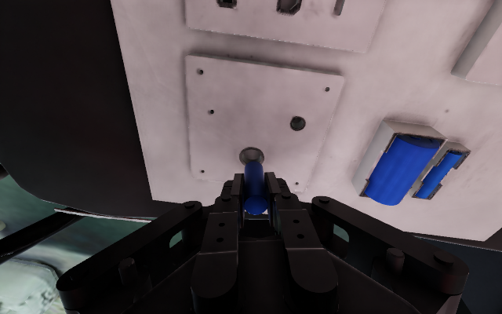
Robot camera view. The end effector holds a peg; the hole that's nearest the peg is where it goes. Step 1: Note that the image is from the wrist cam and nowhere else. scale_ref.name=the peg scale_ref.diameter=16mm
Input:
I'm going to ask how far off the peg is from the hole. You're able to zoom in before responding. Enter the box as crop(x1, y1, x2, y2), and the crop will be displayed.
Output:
crop(190, 140, 300, 250)
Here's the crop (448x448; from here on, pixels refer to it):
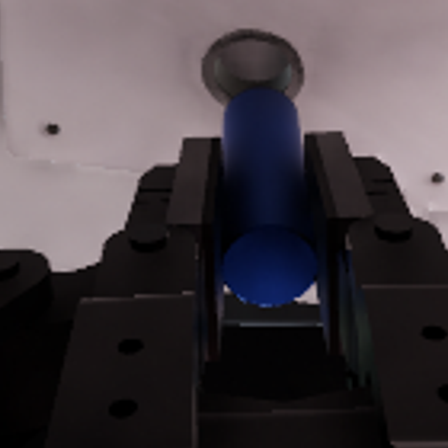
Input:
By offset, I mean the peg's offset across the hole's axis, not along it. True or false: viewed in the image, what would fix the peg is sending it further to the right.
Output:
False
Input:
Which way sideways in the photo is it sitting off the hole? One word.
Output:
right
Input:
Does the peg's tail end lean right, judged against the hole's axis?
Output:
Yes
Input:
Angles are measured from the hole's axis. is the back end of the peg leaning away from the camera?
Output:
no
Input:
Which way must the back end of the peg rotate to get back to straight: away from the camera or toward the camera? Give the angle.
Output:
Away from the camera, 10°
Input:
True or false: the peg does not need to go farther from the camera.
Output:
True
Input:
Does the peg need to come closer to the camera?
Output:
Yes.
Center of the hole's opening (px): (252, 72)
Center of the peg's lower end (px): (260, 119)
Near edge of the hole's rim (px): (255, 39)
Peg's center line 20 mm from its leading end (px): (263, 170)
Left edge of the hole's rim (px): (213, 69)
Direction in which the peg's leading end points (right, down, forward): [-0.02, -0.42, 0.91]
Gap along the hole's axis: 11 mm
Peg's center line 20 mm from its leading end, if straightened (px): (255, 184)
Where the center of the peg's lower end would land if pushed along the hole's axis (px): (263, 89)
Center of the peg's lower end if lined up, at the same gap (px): (249, 101)
